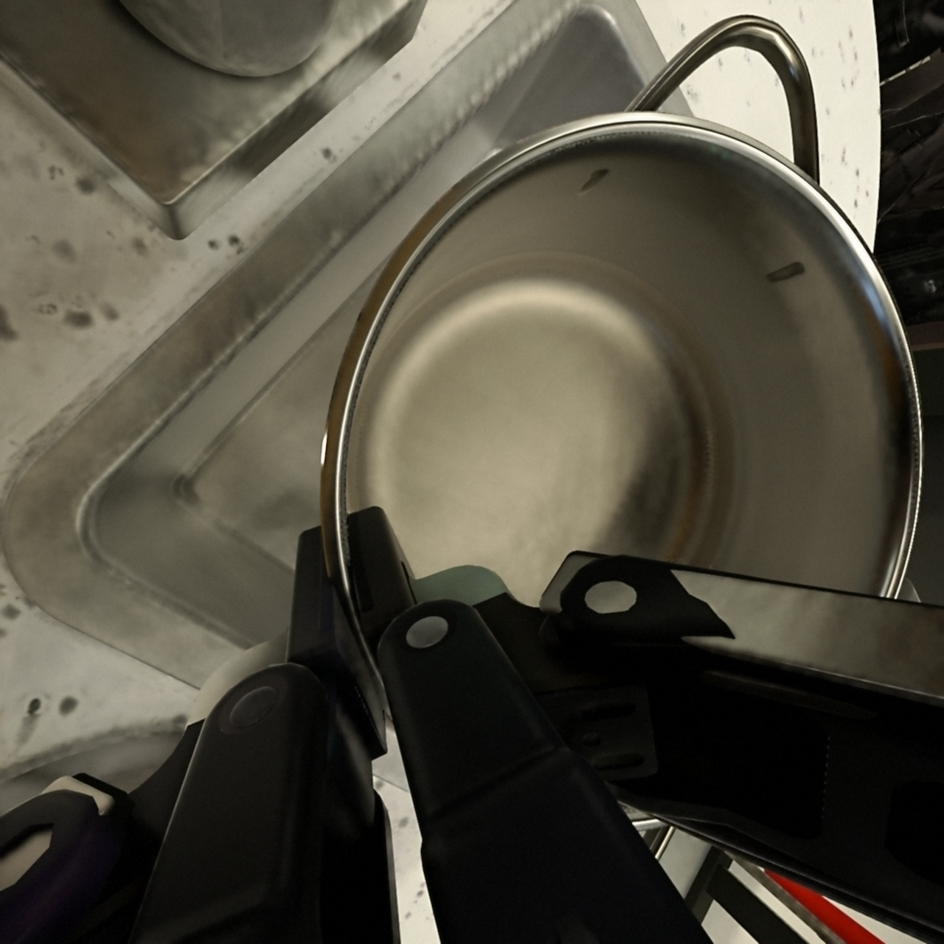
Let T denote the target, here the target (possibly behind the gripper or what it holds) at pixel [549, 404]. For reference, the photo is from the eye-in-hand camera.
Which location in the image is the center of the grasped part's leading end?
[541, 468]
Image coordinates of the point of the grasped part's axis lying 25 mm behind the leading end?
[584, 475]
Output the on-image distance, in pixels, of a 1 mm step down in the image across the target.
2.9
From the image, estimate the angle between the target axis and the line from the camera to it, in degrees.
36
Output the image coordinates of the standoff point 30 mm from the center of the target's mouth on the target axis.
[612, 400]
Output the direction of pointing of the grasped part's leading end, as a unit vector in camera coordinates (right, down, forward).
[-0.30, -0.07, 0.95]
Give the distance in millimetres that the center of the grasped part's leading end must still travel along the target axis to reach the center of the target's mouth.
14 mm
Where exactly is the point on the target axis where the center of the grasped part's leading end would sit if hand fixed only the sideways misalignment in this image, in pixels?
[576, 402]
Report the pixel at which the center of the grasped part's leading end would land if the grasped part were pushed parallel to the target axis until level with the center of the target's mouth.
[517, 465]
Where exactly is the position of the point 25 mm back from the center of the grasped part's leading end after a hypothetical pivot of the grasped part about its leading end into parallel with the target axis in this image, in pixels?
[597, 476]
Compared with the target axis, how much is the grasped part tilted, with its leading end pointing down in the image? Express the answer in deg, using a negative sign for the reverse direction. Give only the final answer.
1
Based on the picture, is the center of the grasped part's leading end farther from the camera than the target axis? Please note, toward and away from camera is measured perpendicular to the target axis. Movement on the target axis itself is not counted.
no
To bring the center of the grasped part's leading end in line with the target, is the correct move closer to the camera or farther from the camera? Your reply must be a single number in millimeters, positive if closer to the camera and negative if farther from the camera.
-12
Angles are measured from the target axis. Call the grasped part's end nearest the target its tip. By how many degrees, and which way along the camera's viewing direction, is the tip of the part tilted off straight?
9° away from the camera
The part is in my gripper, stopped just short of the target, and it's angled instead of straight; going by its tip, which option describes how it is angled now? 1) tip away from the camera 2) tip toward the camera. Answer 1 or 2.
1
